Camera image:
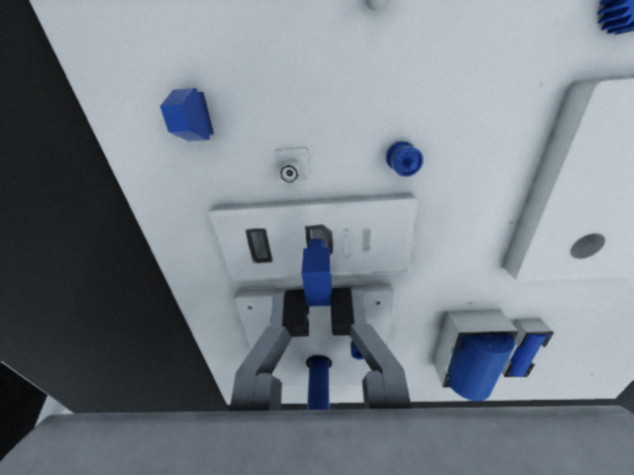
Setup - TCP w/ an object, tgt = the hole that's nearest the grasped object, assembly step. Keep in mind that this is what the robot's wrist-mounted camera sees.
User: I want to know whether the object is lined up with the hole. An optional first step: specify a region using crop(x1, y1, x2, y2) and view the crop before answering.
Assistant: crop(240, 180, 370, 310)
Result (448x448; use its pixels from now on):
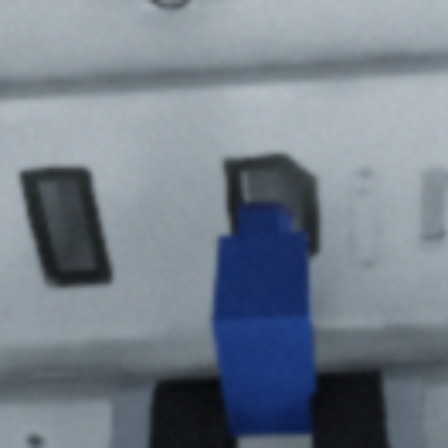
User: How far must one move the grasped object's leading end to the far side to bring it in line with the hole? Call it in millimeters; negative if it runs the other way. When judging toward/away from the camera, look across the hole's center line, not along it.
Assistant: 6.1
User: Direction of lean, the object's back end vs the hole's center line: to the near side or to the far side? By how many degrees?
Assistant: Far side, 6 degrees
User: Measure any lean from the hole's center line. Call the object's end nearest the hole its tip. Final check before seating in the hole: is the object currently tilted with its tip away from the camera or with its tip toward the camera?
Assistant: It is tilted with its tip 6° toward the camera.
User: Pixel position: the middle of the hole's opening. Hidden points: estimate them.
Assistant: (273, 217)
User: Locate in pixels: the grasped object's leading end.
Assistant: (269, 246)
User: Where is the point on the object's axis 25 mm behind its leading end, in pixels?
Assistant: (267, 369)
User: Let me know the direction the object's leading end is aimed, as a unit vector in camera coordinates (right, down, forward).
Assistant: [0.01, -0.58, 0.81]
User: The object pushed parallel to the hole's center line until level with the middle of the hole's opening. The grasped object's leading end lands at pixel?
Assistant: (271, 186)
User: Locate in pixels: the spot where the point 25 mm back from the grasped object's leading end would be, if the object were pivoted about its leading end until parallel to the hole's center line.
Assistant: (265, 355)
